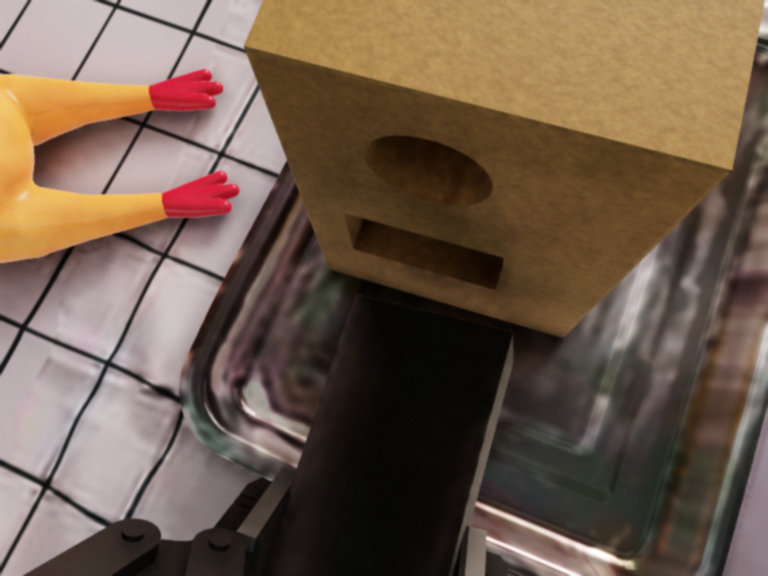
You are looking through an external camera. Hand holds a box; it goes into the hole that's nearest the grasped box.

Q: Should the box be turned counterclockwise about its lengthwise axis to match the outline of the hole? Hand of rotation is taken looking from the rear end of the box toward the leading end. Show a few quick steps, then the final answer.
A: Across its leading end, its midline runs from (364, 310) to (514, 346)
Matched to the hole, that would run from (363, 306) to (513, 349)
So it's rolled about 9° counterclockwise
Answer: no

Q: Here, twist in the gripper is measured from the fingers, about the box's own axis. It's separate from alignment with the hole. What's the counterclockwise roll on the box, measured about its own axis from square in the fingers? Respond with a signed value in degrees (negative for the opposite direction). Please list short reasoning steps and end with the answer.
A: Across its leading end, its midline runs from (364, 310) to (514, 346)
Square in the fingers, that would run from (363, 306) to (513, 349)
So it's rolled about 9° counterclockwise
Answer: 9

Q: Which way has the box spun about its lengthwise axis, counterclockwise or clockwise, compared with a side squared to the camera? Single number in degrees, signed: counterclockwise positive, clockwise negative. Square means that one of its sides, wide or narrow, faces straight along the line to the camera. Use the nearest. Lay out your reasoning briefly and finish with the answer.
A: Across its leading end, its midline runs from (364, 310) to (514, 346)
Square to the camera, that would run from (362, 305) to (513, 350)
So it's rolled about 11° counterclockwise
Answer: 11

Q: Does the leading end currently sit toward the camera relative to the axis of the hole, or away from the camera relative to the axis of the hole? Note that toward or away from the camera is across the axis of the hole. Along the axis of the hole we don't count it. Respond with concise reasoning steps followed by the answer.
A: Leading end at (437, 327), hole at (423, 253)
Gap along the axis ≈ 20.1 mm
Pushed straight in, it lands at (455, 268)
Its miss has a component of 5.4 px away from the camera
Scale that way ≈ 1.02 px/mm
Offset = 5.4 / 1.02 = 5.3 mm
Answer: away

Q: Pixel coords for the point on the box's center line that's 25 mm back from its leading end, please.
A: (414, 404)

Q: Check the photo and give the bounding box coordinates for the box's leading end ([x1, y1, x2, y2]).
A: [355, 292, 515, 361]

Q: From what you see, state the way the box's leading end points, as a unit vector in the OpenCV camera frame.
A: [0.30, -0.89, 0.34]

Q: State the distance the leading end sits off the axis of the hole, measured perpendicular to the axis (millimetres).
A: 12.1
